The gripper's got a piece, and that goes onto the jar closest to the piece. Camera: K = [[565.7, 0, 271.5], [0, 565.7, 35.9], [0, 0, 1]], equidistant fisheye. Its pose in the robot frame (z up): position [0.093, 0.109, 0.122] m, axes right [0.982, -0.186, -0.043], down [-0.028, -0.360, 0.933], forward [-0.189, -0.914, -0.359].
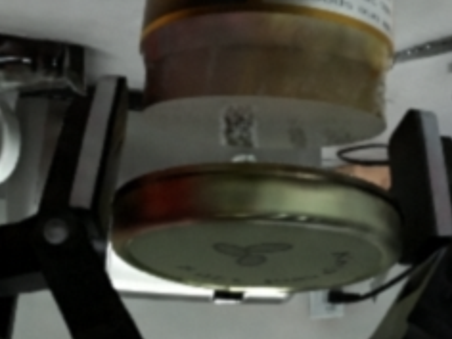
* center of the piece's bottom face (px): (256, 222)
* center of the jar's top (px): (263, 127)
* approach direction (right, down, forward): [0.04, -0.93, 0.36]
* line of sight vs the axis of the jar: 78°
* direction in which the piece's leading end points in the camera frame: [0.02, -0.79, 0.62]
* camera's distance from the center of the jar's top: 15.6 cm
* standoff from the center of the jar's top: 26.3 mm
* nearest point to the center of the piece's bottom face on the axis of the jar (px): (258, 223)
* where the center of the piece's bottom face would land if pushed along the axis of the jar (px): (261, 124)

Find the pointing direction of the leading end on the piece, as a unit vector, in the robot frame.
[-0.08, -0.28, -0.96]

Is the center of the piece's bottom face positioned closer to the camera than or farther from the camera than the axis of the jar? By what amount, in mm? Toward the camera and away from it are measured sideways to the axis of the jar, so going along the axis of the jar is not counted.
Hard to tell from this view: probably between 6.0 mm closer and 5.0 mm farther. I'd look again from closer, or from another side.

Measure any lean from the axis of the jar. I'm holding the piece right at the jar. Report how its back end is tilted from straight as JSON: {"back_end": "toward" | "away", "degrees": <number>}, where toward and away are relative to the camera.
{"back_end": "toward", "degrees": 17}

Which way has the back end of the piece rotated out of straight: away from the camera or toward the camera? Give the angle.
Toward the camera, 17°

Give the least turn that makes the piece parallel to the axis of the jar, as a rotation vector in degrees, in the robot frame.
[17, -4, 0]

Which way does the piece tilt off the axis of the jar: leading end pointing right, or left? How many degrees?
left, 1°

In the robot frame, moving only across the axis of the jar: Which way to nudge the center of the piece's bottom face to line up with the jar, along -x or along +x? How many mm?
-x, 0.4 mm

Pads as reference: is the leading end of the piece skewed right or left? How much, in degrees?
0°
